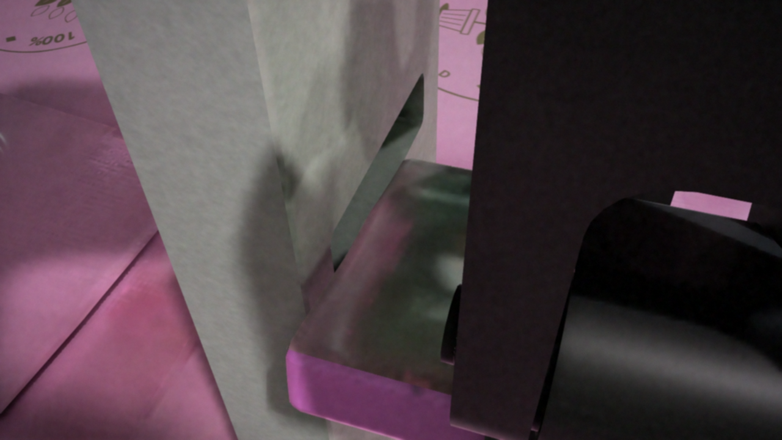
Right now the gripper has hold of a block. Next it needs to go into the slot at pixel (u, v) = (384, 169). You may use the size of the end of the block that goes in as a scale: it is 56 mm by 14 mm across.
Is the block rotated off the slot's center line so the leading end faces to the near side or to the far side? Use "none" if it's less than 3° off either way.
none
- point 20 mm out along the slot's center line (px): x=478, y=188

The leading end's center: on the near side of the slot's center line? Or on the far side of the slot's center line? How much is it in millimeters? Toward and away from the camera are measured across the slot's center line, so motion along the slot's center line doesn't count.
24 mm to the near side

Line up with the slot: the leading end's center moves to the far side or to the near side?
far side
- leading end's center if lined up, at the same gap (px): x=404, y=173
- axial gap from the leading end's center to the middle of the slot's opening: 4 mm
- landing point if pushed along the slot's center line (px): x=328, y=257

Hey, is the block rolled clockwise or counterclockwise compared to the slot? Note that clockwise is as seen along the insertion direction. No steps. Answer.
clockwise
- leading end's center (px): x=351, y=263
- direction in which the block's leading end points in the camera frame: [-0.95, -0.21, 0.23]
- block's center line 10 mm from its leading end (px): x=406, y=276
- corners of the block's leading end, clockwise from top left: x=400, y=153, x=397, y=208, x=284, y=411, x=279, y=348
